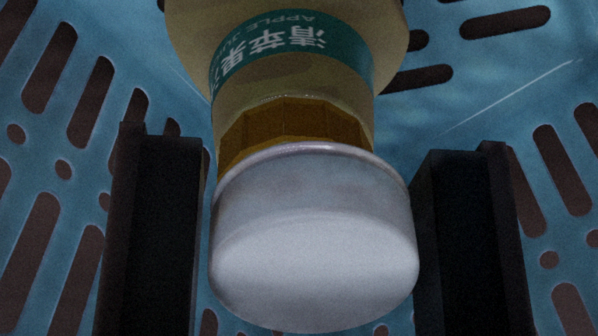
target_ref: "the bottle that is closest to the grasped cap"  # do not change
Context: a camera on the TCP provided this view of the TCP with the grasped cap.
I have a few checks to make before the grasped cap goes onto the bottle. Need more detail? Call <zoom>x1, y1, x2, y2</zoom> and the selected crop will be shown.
<zoom>140, 16, 460, 336</zoom>
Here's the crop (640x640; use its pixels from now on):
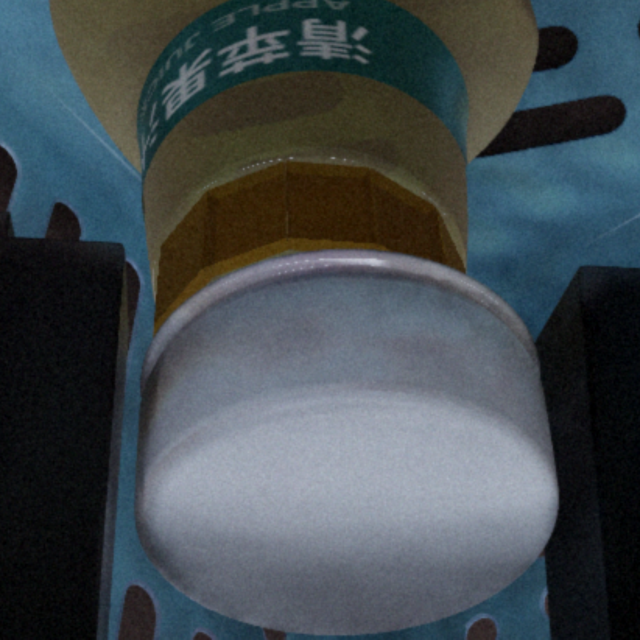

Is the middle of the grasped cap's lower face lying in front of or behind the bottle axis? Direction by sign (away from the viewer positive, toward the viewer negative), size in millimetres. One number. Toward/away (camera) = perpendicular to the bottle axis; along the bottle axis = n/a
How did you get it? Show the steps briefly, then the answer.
Leading end at (340, 387), bottle at (313, 366)
Gap along the axis ≈ 3.2 mm
Pushed straight on, it lands at (338, 365)
Its miss has a component of 0.2 px toward the viewer
Scale that way ≈ 7.28 px/mm
Offset = 0.2 / 7.28 = 0.0 mm
Answer: 0.0

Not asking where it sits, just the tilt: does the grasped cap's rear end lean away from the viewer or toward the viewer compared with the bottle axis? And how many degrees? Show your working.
If it were straight, the grasped cap would be seen about 44° from end-on
It's seen about 50° from end-on
Its rear end leans 50 - 44 = 6° away from the viewer, so its leading end points toward the viewer
Answer: Away, 6 deg

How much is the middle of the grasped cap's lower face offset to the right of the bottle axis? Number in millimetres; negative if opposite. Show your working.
Leading end at (340, 387), bottle at (313, 366)
Gap along the axis ≈ 3.2 mm
Pushed straight on, it lands at (338, 365)
Its miss has a component of 25.5 px to the right
Scale that way ≈ 9.97 px/mm
Offset = 25.5 / 9.97 = 2.6 mm
Answer: 2.6
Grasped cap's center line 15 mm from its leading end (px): (346, 514)
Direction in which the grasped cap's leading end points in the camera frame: [-0.03, -0.72, 0.69]
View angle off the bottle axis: 43 deg
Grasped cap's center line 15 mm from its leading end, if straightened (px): (347, 503)
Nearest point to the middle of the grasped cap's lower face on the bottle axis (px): (314, 389)
